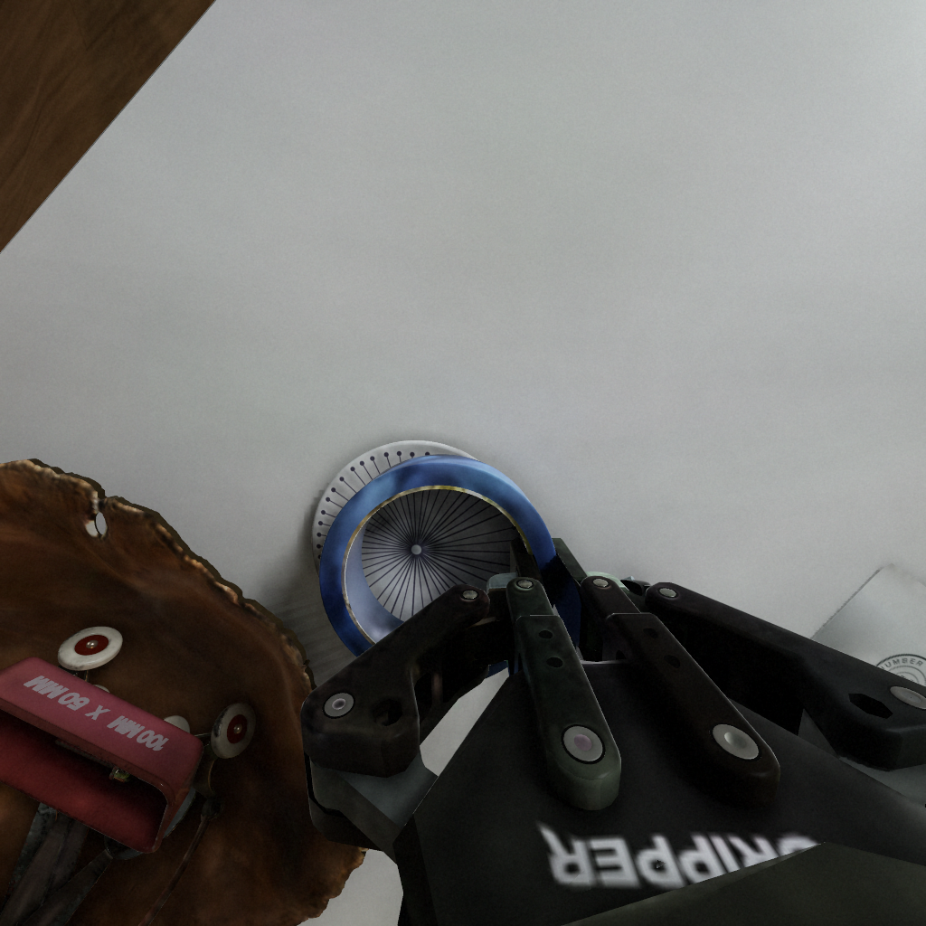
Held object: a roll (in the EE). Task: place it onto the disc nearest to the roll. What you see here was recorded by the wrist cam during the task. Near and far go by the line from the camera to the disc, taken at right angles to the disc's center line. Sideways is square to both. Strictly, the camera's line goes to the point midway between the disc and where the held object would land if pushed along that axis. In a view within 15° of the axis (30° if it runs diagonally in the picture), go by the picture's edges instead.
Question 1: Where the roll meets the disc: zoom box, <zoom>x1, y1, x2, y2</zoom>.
<zoom>110, 280, 610, 780</zoom>
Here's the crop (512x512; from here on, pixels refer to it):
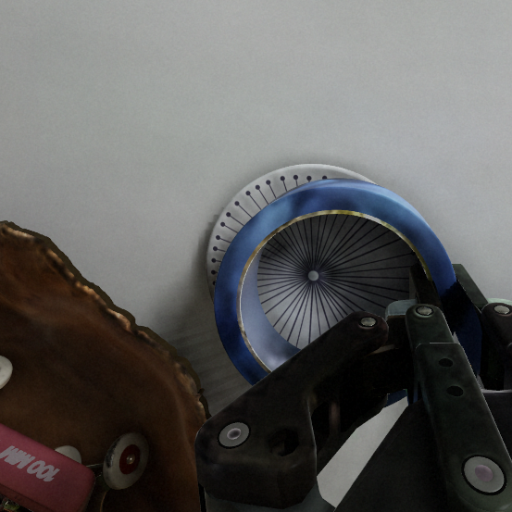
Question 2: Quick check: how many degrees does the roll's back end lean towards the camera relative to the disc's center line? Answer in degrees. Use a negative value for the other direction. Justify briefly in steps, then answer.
If it were straight, the roll would be seen about 24° from end-on
It's seen about 23° from end-on
Its back end leans 24 - 23 = 1° closer to the camera, so its leading end points farther from the camera
Answer: +1
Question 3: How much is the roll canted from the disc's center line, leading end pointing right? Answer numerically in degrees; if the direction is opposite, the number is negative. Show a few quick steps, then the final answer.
Leading end at [339, 282]
20 mm back along its center line: [336, 303]
If it were straight, that would be at [332, 303]
The difference has a component of 3.7 px right
At about 2.53 px/mm, that's 3.7 / 2.53 = 1.5 mm
Its back end leans asin(1.5 / 20) = 4° that way, so its leading end points left
Answer: -4
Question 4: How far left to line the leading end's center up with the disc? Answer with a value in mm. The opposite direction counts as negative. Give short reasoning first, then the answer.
Leading end at [339, 282], disc at [312, 276]
Gap along the axis ≈ 4.7 mm
Pushed straight on, it lands at [340, 278]
Its miss has a component of 26.6 px right
Scale that way ≈ 2.16 px/mm
Offset = 26.6 / 2.16 = 12.3 mm
Answer: +12.3
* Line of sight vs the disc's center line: 25°
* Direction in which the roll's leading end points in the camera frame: [-0.01, -0.15, 0.99]
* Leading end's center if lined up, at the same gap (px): [310, 280]
